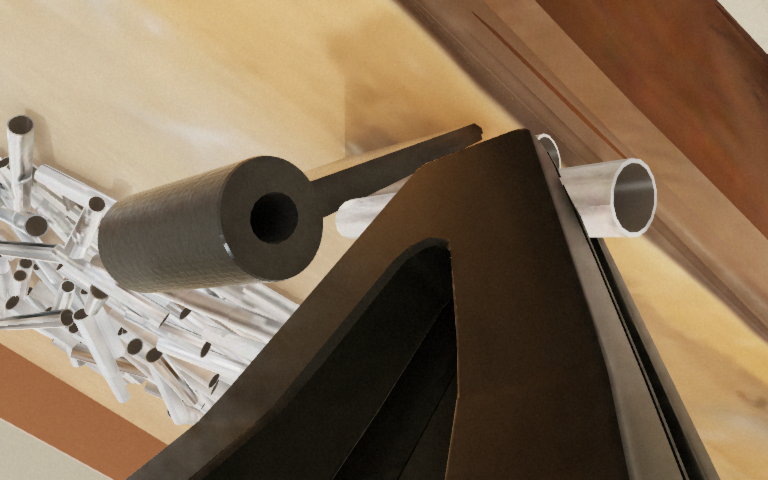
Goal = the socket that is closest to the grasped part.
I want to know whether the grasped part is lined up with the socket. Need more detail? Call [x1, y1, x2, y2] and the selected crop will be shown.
[210, 100, 420, 310]
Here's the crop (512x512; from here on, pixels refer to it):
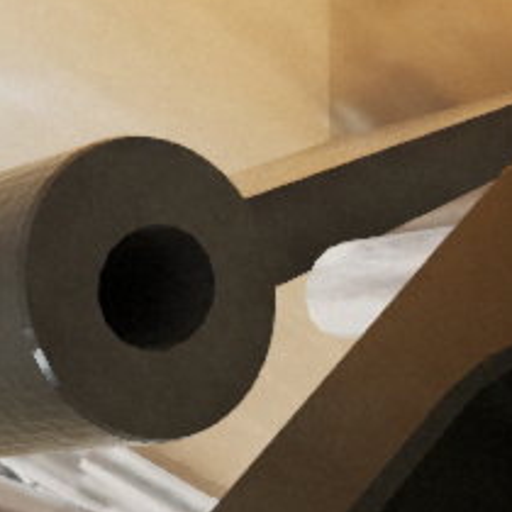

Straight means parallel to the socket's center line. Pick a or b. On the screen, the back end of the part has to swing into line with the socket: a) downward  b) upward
b

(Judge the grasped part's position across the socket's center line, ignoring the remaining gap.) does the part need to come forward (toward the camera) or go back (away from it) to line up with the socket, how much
forward, 2.8 mm

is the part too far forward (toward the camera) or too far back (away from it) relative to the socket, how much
too far back, 2.8 mm

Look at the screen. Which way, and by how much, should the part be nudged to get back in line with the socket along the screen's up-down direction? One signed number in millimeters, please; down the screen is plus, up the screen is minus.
-2.1 mm

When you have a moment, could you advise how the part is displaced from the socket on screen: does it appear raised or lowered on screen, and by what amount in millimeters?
Lowered, 2.1 mm

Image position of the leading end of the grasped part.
(348, 289)

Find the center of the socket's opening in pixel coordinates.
(158, 287)

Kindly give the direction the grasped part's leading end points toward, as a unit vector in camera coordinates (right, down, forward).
[-0.66, 0.03, 0.75]

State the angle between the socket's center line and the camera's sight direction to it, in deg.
36.8

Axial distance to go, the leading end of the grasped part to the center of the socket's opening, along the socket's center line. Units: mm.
12.8 mm

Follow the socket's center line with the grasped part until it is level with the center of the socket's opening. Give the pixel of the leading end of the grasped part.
(202, 315)

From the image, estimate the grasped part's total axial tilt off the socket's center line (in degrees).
5.4
